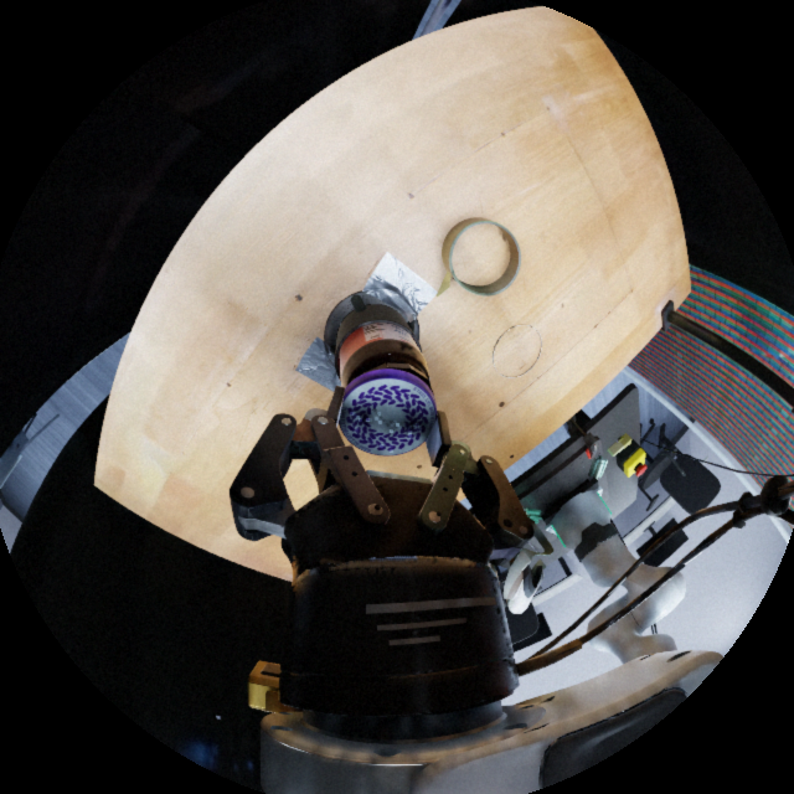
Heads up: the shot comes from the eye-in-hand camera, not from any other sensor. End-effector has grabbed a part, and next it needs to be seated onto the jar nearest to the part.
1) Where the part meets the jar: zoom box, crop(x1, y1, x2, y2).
crop(300, 300, 470, 470)
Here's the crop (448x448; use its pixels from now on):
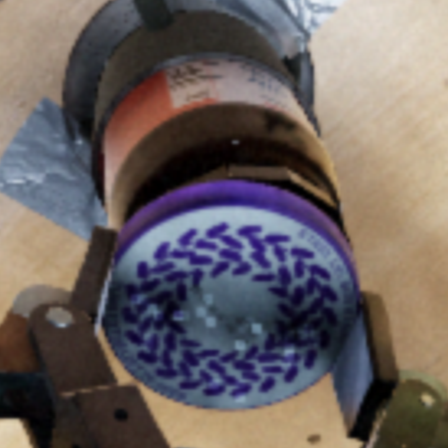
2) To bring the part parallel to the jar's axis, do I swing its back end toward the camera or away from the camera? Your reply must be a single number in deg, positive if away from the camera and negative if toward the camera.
2.6
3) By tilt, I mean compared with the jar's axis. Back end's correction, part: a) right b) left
a
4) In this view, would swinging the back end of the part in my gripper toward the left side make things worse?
Yes
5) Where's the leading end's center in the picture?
(229, 296)
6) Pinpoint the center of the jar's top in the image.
(245, 276)
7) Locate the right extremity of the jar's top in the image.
(353, 244)
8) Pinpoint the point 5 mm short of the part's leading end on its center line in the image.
(229, 307)
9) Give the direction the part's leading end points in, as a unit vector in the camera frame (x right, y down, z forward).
[-0.05, -0.54, 0.84]
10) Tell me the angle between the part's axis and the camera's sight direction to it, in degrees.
35.8
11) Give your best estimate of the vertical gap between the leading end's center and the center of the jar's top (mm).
8.0
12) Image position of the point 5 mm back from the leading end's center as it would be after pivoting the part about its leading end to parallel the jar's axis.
(232, 307)
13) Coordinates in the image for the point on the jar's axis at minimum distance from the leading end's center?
(250, 293)
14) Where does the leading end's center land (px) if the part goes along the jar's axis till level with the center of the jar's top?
(224, 278)
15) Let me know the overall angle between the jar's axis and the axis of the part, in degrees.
8.1
